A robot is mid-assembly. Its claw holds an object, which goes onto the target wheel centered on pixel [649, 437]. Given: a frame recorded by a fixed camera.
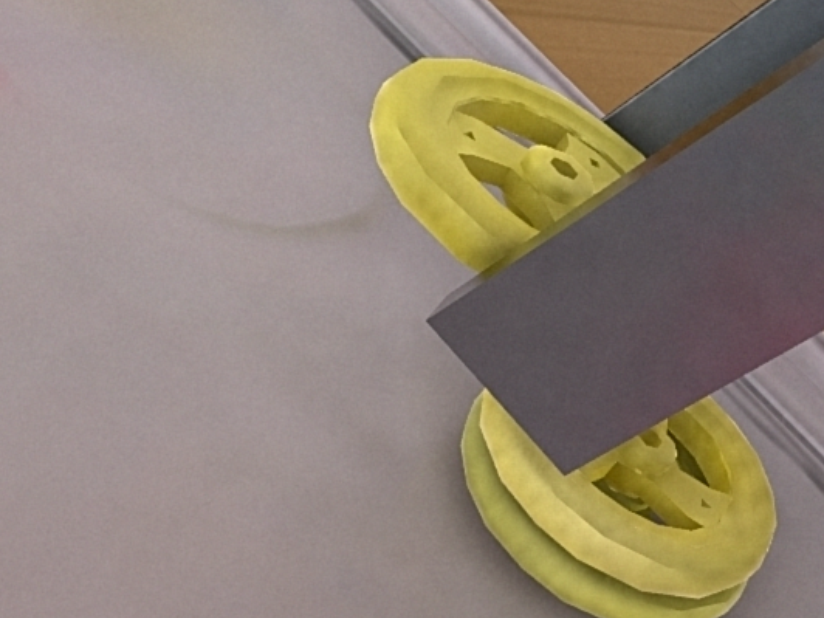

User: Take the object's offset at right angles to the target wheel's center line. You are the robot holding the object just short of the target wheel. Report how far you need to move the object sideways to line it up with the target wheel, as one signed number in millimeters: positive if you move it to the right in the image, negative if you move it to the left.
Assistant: +20 mm
